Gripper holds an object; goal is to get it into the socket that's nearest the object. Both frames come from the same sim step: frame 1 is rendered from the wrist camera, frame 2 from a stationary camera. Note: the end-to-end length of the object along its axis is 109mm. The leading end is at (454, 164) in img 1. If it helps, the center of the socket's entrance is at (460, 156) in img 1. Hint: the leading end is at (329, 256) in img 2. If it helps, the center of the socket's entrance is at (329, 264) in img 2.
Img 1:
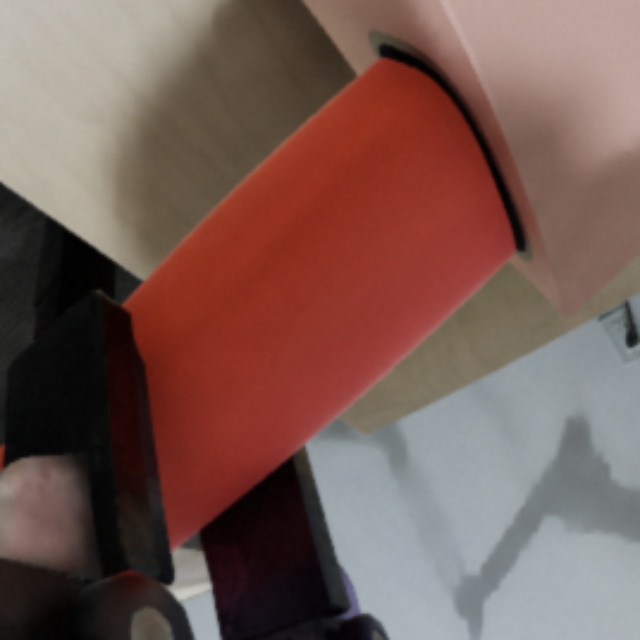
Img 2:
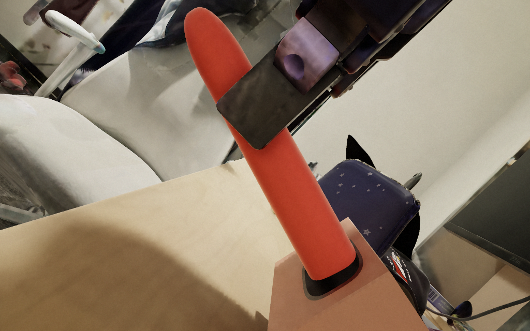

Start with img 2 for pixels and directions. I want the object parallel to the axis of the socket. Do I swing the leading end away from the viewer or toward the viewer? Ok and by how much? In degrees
1 deg away
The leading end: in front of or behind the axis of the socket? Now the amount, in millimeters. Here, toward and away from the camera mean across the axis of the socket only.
1.1 mm behind
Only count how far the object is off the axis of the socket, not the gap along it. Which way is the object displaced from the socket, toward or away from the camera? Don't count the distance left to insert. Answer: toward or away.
away
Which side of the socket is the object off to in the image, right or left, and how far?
Right, 1.9 mm
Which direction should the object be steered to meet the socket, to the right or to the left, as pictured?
It should be steered to the left.
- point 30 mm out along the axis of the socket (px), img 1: (318, 279)
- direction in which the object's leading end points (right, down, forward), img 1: [0.72, -0.67, -0.19]
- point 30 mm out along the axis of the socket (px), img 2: (286, 200)
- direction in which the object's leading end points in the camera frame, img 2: [0.48, 0.88, 0.00]
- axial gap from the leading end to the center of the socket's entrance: 2.3 mm
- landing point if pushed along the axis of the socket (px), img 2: (333, 261)
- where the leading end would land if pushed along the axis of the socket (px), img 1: (465, 155)
